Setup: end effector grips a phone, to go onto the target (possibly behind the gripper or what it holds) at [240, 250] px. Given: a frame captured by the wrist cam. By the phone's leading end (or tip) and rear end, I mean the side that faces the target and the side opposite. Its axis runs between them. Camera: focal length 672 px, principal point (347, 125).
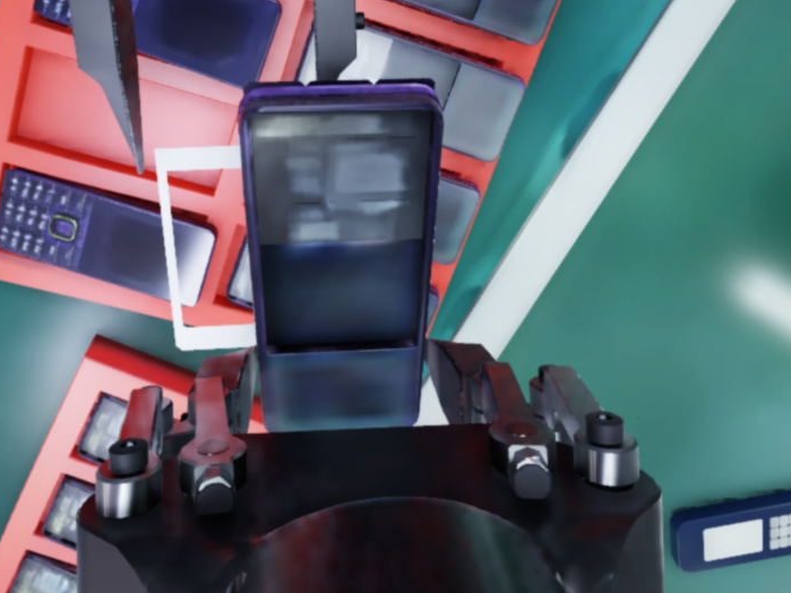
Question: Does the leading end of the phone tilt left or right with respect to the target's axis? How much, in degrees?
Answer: 2 degrees left
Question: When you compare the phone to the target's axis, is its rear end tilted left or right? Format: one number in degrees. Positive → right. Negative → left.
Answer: 2
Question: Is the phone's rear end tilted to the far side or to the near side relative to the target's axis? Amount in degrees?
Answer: 13 degrees to the far side
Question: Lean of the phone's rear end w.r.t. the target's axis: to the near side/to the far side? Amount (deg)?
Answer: 13 degrees to the far side
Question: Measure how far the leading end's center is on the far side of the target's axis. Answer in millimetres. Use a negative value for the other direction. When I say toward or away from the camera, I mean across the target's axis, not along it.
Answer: -4
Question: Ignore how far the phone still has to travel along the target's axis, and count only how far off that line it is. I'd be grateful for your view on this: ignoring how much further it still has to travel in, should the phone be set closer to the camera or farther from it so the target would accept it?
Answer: farther
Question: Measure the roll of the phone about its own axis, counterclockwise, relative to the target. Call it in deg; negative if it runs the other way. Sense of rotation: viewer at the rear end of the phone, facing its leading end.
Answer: -1
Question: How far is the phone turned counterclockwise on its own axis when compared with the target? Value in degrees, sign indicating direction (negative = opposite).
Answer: -1
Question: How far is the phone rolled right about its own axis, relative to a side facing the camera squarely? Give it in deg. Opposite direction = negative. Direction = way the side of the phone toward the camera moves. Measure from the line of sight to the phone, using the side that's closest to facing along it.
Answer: 4
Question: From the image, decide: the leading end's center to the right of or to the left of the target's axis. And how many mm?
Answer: 32 mm right
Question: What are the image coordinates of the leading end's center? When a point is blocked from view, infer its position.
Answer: (339, 266)
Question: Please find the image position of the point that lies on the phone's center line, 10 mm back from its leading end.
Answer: (341, 289)
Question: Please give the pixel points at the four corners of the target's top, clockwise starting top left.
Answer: (152, 148), (310, 141), (320, 343), (176, 351)
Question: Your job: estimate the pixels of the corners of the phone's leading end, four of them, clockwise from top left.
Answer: (237, 81), (439, 76), (414, 401), (264, 409)
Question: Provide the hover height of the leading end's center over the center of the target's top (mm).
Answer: 16
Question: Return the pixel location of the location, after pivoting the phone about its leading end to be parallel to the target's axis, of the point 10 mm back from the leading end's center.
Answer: (341, 282)
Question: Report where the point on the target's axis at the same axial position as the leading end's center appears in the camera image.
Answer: (235, 273)
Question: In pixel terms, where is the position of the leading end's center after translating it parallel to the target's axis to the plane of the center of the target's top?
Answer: (338, 244)
